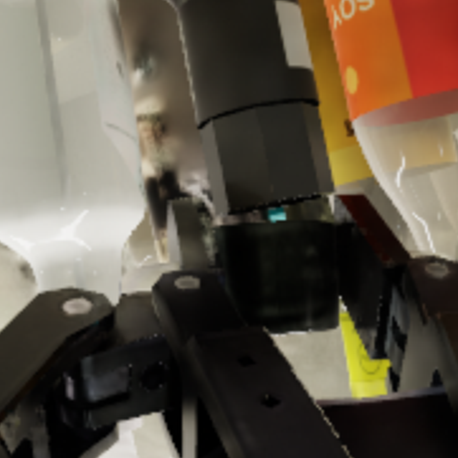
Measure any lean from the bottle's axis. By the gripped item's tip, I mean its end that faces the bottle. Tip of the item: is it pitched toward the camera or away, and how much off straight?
Away, 4°
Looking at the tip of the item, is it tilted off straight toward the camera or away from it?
Away
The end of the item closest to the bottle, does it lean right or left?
It leans right.
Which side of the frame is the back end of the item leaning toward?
Left
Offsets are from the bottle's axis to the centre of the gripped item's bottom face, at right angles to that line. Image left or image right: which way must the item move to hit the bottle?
Image right
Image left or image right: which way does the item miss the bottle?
Image left
